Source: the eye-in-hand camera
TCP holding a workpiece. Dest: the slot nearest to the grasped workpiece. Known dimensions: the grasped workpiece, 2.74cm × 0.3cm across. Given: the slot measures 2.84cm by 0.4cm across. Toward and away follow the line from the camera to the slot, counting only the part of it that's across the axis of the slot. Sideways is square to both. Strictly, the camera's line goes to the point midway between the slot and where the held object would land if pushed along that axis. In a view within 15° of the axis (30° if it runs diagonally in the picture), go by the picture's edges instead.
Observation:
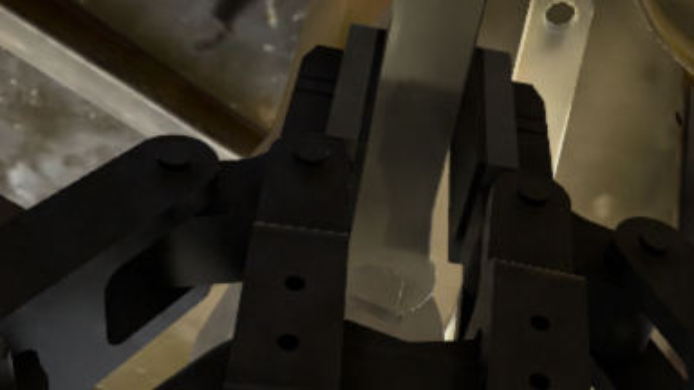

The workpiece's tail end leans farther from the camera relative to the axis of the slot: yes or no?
No
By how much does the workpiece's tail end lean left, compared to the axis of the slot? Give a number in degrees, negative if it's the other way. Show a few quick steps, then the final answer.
Leading end at [368, 305]
50 mm back along its center line: [405, 146]
If it were straight, that would be at [484, 161]
The difference has a component of 70.2 px left
At about 4.97 px/mm, that's 70.2 / 4.97 = 14.1 mm
Its tail end leans asin(14.1 / 50) = 16° that way, so its leading end points right
So: 16
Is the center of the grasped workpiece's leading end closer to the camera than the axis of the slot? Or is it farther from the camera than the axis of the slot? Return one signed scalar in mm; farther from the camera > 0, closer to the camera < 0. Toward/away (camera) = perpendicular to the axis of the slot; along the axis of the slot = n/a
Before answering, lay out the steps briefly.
Leading end at [368, 305], slot at [351, 300]
Gap along the axis ≈ 5.6 mm
Pushed straight in, it lands at [358, 318]
Its miss has a component of 10.2 px closer to the camera
Scale that way ≈ 2.8 px/mm
Offset = 10.2 / 2.8 = 3.6 mm
So: -3.6
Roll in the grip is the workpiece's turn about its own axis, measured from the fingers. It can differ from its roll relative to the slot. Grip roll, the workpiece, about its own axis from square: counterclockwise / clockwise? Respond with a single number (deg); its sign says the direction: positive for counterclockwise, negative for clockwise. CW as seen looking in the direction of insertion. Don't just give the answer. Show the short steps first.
Across its leading end, its midline runs from [329, 298] to [408, 312]
Square in the fingers, that would run from [329, 298] to [408, 311]
So it's rolled about 1° clockwise
So: -1
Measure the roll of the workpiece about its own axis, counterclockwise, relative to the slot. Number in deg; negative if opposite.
-1
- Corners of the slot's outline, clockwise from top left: [299, 272], [402, 315], [401, 327], [297, 284]
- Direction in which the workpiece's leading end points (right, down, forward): [-0.18, 0.68, 0.71]
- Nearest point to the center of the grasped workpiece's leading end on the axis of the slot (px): [361, 286]
